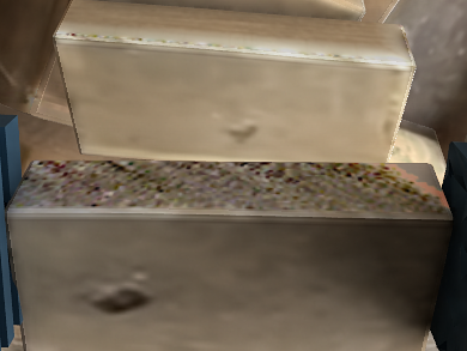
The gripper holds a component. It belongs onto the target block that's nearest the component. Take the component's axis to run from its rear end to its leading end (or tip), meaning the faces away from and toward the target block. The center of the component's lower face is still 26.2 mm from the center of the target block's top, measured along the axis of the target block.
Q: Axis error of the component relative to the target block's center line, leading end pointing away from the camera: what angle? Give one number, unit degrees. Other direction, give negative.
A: +6
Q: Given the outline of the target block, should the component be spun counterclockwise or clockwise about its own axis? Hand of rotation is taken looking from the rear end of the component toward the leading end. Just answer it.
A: clockwise
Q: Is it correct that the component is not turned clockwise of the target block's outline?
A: Yes
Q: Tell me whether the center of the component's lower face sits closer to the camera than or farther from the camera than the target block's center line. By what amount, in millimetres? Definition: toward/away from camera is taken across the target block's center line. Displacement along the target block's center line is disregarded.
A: 1 mm closer
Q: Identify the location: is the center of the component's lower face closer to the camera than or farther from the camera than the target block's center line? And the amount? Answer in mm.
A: 1 mm closer
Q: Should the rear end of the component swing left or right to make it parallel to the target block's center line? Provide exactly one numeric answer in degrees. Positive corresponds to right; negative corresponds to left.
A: +1
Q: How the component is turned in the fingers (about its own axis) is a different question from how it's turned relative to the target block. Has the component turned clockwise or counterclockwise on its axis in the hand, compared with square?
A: counterclockwise
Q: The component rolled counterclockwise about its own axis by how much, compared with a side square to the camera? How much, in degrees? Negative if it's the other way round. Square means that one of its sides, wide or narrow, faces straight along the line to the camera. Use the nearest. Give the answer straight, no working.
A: +4
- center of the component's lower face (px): [222, 235]
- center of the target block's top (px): [229, 111]
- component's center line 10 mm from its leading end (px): [217, 295]
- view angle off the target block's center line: 37 deg
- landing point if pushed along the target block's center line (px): [230, 108]
